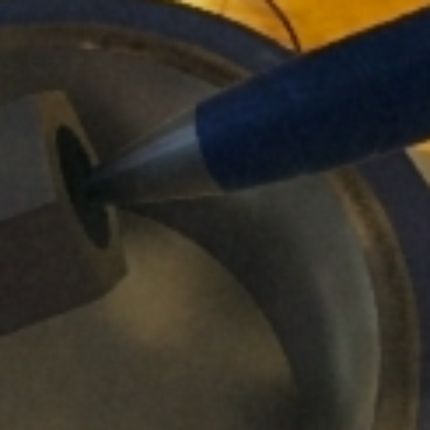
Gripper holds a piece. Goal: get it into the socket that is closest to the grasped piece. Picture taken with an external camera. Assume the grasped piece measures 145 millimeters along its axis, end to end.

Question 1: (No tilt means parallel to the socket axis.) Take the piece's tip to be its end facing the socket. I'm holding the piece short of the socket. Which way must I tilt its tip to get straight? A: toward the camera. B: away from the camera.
A
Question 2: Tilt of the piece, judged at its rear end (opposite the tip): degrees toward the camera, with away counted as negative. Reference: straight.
14°
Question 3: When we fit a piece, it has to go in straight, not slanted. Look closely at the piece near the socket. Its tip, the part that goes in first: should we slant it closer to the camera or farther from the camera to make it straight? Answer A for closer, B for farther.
A
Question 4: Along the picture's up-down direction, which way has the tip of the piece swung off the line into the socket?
Upward
